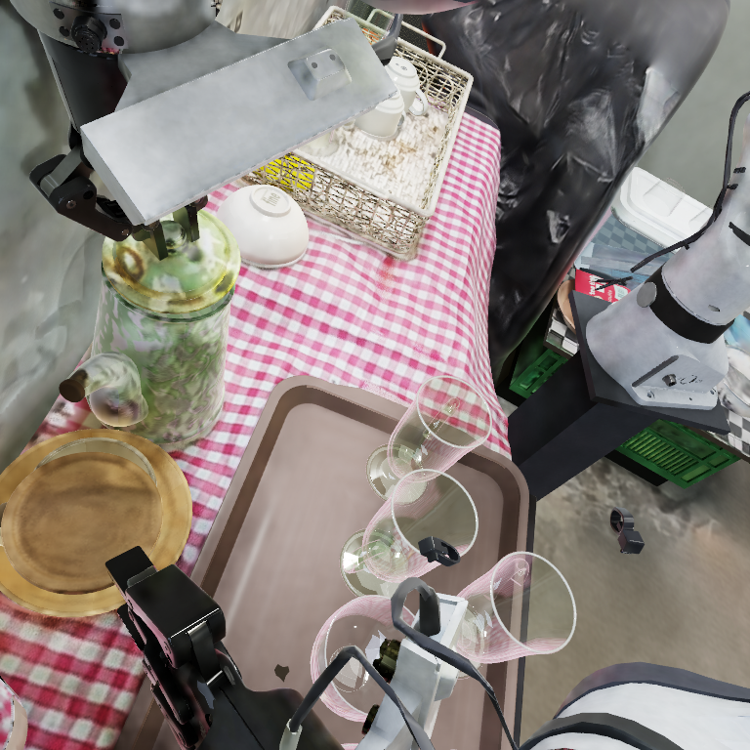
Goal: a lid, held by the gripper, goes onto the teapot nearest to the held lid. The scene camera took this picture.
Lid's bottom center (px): (173, 257)
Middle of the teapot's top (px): (171, 271)
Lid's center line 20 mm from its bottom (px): (170, 241)
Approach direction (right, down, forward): [-0.35, 0.54, 0.76]
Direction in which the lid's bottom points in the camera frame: [-0.21, 0.38, 0.90]
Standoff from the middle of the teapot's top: 15.5 mm
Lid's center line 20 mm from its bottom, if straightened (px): (175, 238)
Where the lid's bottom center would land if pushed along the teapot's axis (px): (171, 271)

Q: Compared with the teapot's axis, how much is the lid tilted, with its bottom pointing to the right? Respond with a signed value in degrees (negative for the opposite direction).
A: 8.7

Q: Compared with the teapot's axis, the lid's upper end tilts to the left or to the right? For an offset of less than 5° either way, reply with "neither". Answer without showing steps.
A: Left

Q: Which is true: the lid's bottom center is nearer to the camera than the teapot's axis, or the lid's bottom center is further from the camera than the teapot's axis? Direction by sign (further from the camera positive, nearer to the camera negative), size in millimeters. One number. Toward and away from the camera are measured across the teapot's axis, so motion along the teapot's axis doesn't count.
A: -0.2

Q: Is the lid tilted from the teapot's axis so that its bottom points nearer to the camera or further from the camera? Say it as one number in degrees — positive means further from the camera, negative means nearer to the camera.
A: 11.3

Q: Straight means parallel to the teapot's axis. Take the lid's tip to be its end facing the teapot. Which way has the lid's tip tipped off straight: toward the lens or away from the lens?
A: Away from the lens, by 11.3°.
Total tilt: 14.2°
